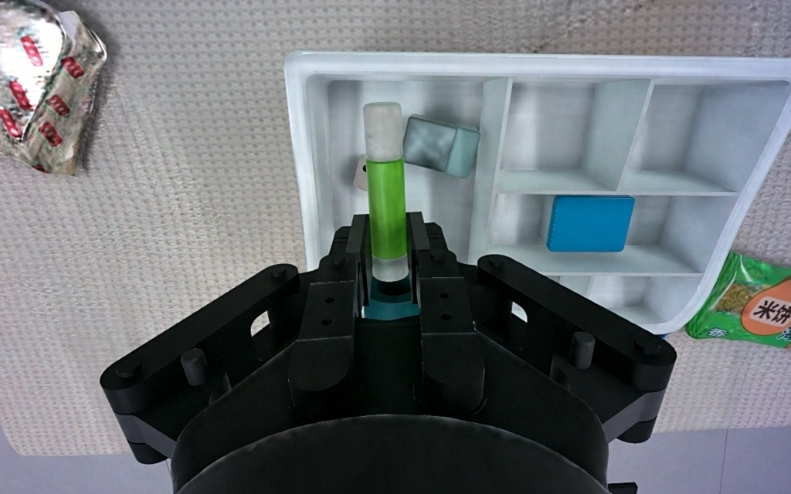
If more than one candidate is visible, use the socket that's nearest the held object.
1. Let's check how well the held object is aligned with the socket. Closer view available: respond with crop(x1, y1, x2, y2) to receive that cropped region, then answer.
crop(300, 140, 490, 330)
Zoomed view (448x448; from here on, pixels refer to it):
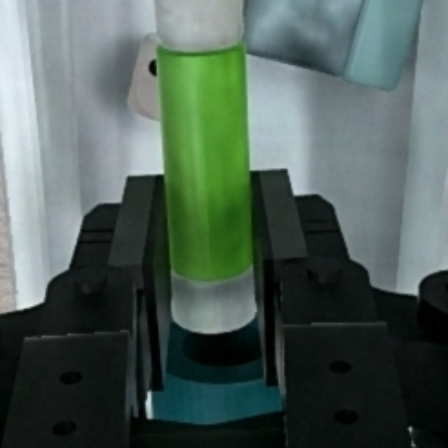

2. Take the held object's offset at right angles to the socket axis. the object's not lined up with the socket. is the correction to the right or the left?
to the right

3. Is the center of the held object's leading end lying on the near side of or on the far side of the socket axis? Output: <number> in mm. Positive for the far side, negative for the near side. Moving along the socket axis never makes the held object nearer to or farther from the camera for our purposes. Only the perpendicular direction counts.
-4.0
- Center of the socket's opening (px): (225, 344)
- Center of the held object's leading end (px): (214, 314)
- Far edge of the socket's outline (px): (224, 323)
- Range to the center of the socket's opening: 19.3 cm
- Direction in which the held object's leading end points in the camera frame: [0.04, 0.91, 0.41]
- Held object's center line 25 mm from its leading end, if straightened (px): (208, 186)
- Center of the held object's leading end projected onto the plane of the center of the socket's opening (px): (216, 354)
